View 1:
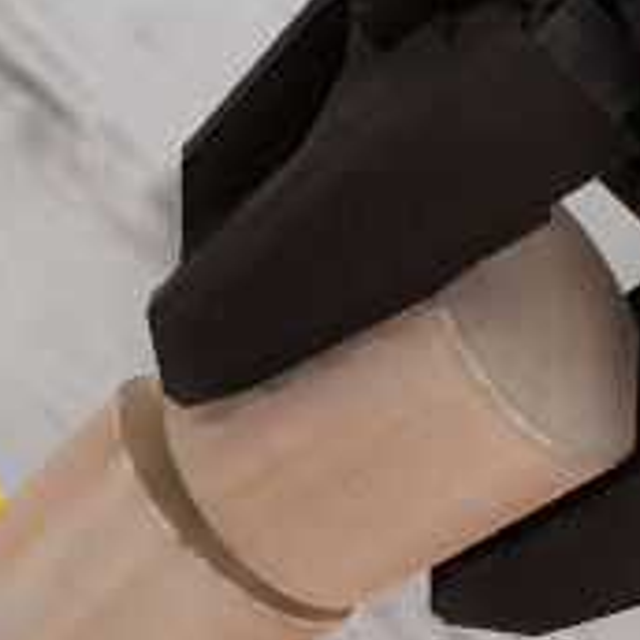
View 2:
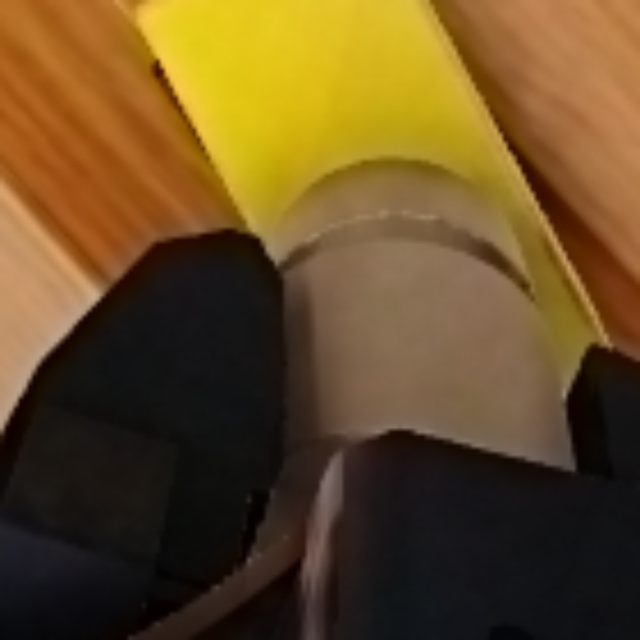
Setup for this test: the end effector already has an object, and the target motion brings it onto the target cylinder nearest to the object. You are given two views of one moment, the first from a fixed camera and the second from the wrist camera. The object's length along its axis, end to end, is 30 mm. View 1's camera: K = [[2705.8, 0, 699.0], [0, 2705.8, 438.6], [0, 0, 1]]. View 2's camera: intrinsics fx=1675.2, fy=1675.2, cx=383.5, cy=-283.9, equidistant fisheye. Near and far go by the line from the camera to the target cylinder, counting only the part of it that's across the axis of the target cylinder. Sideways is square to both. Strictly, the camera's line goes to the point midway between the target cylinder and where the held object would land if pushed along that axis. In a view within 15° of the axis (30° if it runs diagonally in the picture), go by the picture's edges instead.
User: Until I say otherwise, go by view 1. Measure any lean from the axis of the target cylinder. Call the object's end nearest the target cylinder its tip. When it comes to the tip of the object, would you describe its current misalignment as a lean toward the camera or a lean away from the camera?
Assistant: Away

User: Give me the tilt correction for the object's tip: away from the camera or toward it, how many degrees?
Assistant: Toward the camera, 10.8°

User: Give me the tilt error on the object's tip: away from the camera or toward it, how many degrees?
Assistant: Away from the camera, 10.8°

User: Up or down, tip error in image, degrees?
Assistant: Up 9.7°
